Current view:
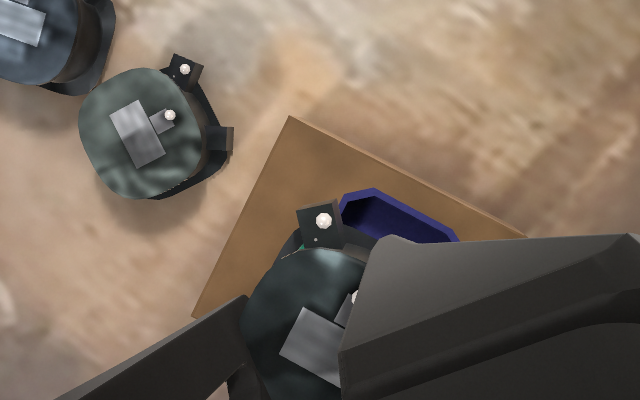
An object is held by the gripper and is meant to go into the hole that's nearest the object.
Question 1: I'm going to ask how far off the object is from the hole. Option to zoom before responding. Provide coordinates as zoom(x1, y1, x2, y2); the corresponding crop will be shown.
zoom(180, 40, 540, 400)
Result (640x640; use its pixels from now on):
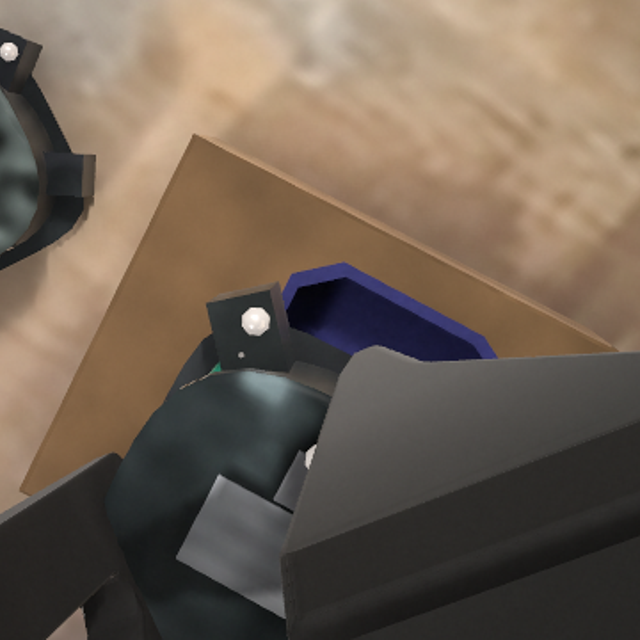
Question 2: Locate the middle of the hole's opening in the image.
(363, 432)
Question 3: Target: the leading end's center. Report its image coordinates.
(302, 478)
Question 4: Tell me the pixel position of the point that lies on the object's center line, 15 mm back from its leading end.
(288, 521)
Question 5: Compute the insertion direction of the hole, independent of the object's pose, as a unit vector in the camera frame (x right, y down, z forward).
[0.10, -0.11, 0.99]
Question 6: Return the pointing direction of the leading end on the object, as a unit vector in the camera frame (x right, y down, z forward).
[0.15, -0.11, 0.98]
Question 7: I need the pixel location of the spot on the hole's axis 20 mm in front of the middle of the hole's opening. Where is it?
(364, 471)
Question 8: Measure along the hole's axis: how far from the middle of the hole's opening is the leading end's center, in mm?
Unclear when looking along the axis: roughly 32 to 49 mm. A look from the side would settle it.
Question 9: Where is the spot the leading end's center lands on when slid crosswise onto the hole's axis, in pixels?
(365, 513)
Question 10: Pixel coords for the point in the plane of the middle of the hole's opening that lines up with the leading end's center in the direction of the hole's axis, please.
(315, 405)
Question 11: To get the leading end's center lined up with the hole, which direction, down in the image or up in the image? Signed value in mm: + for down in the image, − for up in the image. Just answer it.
4
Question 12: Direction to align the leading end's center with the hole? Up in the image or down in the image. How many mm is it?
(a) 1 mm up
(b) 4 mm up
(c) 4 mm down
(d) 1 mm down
c
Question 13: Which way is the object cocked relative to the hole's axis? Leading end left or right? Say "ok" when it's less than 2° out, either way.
right
